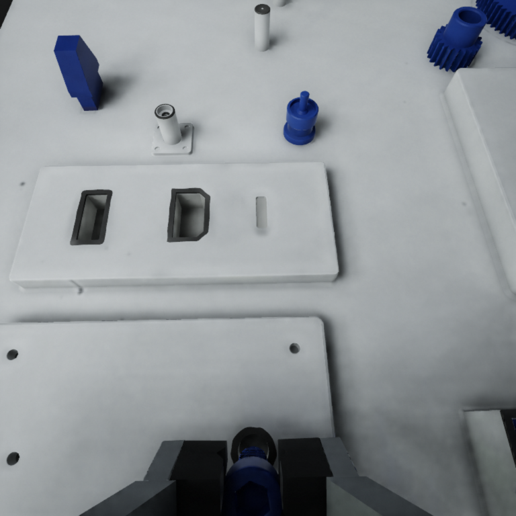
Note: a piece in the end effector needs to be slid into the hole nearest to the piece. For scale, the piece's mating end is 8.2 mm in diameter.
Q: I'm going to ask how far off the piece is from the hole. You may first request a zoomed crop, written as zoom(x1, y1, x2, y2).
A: zoom(200, 406, 310, 516)
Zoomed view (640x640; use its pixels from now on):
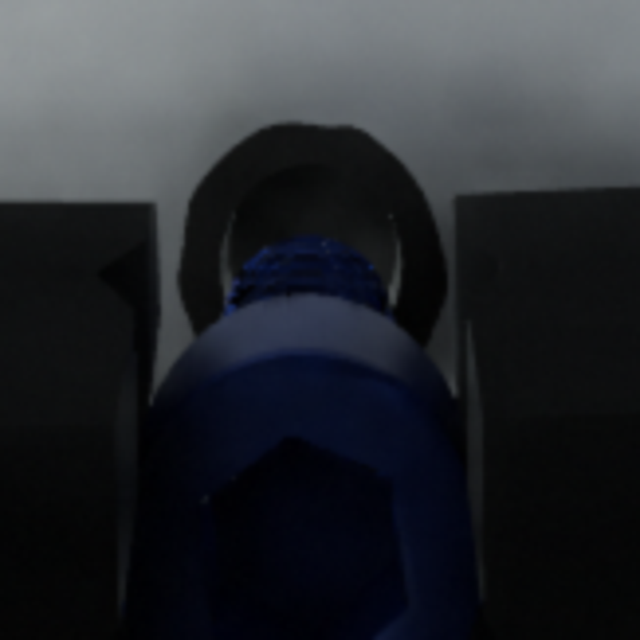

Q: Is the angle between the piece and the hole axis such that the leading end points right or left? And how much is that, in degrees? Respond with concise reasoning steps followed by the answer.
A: Leading end at (307, 326)
20 mm back along its center line: (303, 473)
If it were straight, that would be at (302, 382)
The difference has a component of 1.5 px right
At about 25.72 px/mm, that's 1.5 / 25.72 = 0.1 mm
Its rear end leans asin(0.1 / 20) = 0° that way
Answer: 0°

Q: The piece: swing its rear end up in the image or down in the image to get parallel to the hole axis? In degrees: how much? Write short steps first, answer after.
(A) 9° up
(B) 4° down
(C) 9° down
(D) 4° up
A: Leading end at (307, 326)
20 mm back along its center line: (303, 473)
If it were straight, that would be at (302, 382)
The difference has a component of 91.3 px down in the image
At about 29.92 px/mm, that's 91.3 / 29.92 = 3.1 mm
Its rear end leans asin(3.1 / 20) = 9° that way, so its leading end points up in the image
Answer: A

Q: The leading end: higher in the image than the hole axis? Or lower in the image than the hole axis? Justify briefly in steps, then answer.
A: Leading end at (307, 326), hole at (311, 264)
Gap along the axis ≈ 1.8 mm
Pushed straight in, it lands at (307, 322)
Its miss has a component of 57.8 px down in the image
Scale that way ≈ 23.18 px/mm
Offset = 57.8 / 23.18 = 2.5 mm
Answer: Lower
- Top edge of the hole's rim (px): (311, 163)
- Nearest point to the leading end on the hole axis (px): (310, 267)
